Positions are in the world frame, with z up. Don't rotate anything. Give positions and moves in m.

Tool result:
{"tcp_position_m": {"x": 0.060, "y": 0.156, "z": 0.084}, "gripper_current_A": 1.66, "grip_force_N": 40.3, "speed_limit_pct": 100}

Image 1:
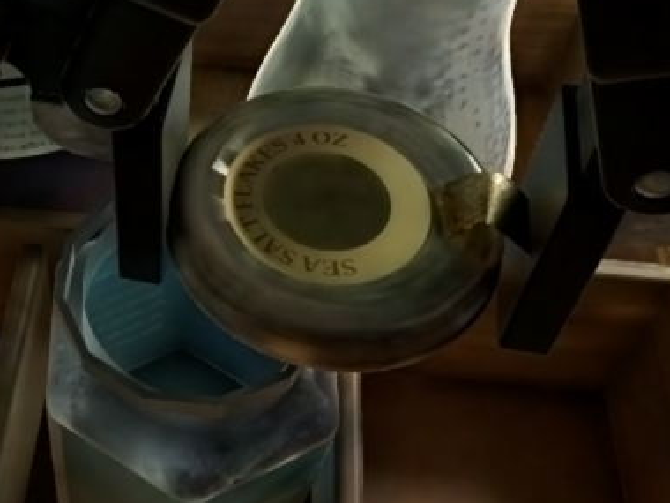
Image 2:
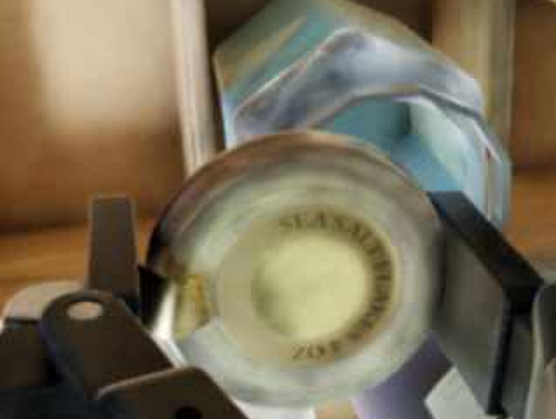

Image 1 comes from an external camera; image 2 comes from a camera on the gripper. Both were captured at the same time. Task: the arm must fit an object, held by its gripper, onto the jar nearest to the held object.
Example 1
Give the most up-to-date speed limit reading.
100%
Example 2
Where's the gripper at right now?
{"x": 0.060, "y": 0.156, "z": 0.084}
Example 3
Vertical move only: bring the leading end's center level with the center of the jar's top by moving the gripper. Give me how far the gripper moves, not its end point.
{"x": 0.000, "y": 0.000, "z": -0.012}
